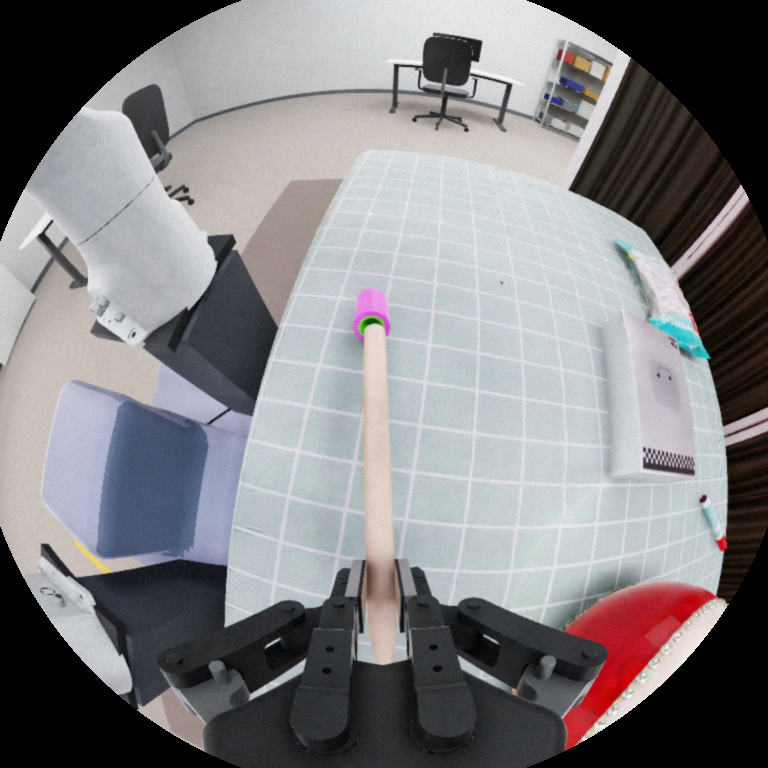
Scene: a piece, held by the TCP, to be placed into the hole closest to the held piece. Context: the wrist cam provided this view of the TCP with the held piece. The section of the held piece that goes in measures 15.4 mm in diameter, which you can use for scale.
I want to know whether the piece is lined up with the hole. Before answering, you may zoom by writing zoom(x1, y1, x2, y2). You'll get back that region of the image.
zoom(330, 290, 430, 390)
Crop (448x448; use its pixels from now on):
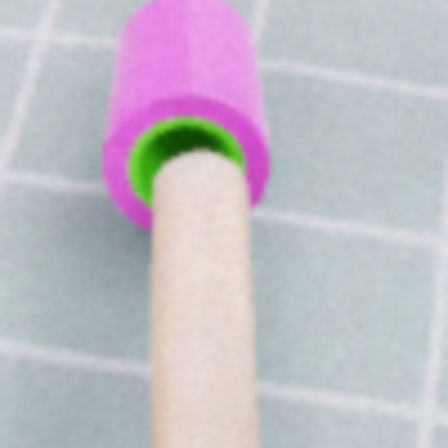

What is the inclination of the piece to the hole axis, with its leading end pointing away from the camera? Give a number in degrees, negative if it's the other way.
-20

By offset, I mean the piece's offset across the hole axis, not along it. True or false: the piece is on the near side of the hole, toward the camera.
True

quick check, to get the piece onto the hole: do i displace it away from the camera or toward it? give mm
away from the camera, 1.7 mm
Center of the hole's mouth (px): [186, 169]
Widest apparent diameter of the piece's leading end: 82 px
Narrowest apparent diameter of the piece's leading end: 53 px
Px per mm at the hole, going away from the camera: 5.2
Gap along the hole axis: 4.1 mm
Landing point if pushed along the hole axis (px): [199, 159]
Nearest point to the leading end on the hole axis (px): [186, 181]
